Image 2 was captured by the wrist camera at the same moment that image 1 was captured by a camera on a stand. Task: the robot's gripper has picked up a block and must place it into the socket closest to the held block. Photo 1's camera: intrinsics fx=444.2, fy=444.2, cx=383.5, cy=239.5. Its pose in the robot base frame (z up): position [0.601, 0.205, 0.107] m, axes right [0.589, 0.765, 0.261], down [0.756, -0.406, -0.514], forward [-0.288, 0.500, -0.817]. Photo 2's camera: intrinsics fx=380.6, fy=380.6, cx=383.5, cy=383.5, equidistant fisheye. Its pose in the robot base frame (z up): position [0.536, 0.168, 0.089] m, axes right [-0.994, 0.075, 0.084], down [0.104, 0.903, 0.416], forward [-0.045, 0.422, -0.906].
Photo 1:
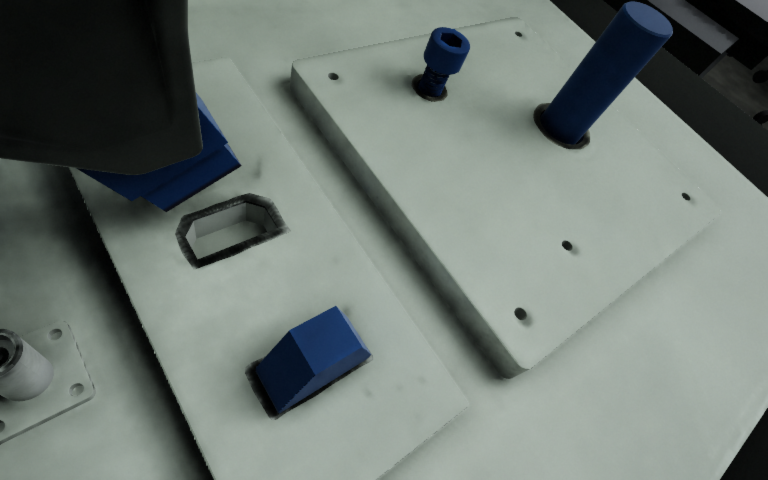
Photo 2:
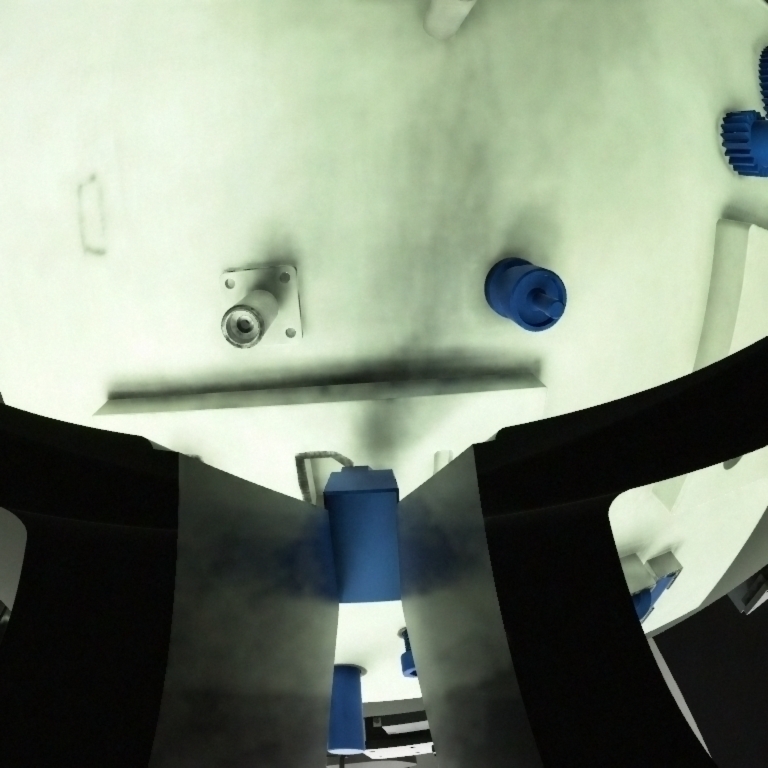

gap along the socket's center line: 10.6 mm
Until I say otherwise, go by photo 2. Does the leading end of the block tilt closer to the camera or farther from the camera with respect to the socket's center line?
farther
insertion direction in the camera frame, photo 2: [-0.08, -0.42, 0.91]
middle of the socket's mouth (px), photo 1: (229, 225)
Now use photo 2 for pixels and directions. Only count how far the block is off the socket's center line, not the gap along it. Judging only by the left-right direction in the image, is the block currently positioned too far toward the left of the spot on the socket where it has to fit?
No
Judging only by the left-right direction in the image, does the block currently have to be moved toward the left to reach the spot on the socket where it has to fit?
Yes
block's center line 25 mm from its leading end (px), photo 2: (365, 551)
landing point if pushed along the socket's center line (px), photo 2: (363, 476)
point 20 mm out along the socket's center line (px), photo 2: (326, 548)
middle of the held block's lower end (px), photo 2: (365, 505)
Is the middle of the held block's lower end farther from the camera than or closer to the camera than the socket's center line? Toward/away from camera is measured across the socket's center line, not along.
closer
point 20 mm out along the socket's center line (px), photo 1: (227, 170)
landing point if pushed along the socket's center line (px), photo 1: (199, 201)
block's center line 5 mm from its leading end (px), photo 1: (182, 162)
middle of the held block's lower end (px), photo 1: (195, 172)
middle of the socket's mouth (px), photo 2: (328, 488)
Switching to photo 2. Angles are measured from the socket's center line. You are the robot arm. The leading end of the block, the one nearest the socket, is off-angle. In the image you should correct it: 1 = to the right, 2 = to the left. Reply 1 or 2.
2
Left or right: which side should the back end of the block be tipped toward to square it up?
Right
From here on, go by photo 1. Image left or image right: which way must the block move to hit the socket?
Image right
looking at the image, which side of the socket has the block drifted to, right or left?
left
